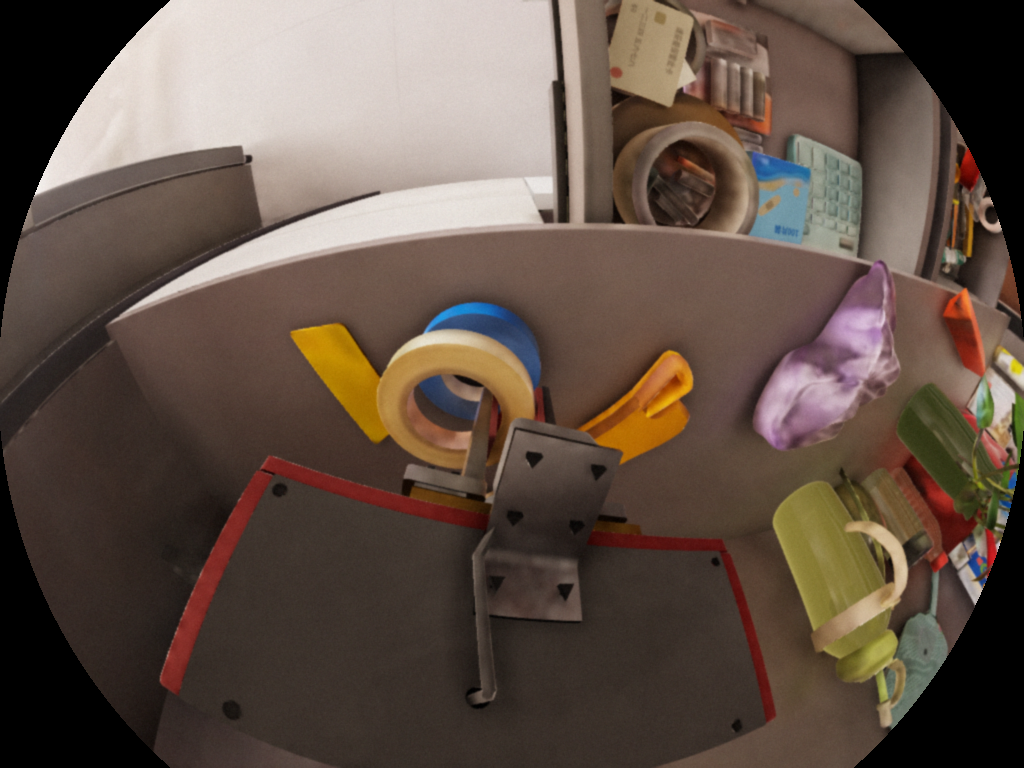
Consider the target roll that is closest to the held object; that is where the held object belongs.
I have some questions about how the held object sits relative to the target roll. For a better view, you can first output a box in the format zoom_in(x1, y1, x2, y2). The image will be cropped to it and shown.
zoom_in(300, 240, 600, 540)
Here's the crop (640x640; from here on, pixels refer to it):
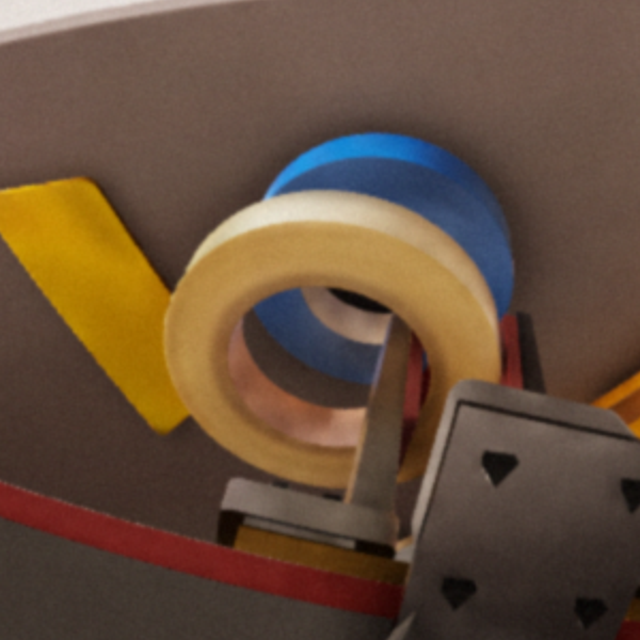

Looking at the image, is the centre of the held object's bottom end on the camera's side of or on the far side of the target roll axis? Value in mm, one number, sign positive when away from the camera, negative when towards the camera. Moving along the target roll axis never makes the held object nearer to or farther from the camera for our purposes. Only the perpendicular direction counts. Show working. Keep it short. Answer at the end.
Leading end at x=336, y=336, target roll at x=376, y=282
Gap along the axis ≈ 30.3 mm
Pushed straight on, it lands at x=352, y=265
Its miss has a component of 12.3 px towards the camera
Scale that way ≈ 3.24 px/mm
Offset = 12.3 / 3.24 = 3.8 mm
Answer: -3.8

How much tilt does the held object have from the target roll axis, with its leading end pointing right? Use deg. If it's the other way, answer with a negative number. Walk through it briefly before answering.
Leading end at x=336, y=336
10 mm back along its center line: x=329, y=364
If it were straight, that would be at x=329, y=365
The difference has a component of 0.2 px left
At about 4.67 px/mm, that's 0.2 / 4.67 = 0.0 mm
Its tail end leans asin(0.0 / 10) = 0° that way
Answer: 0

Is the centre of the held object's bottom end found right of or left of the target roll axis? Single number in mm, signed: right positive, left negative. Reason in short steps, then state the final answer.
Leading end at x=336, y=336, target roll at x=376, y=282
Gap along the axis ≈ 30.3 mm
Pushed straight on, it lands at x=352, y=265
Its miss has a component of 26.7 px left
Scale that way ≈ 3.87 px/mm
Offset = 26.7 / 3.87 = 6.9 mm
Answer: -6.9

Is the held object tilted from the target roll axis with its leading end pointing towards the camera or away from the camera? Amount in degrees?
away, 1 degree

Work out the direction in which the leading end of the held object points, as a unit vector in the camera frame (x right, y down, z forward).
[0.02, -0.57, 0.82]
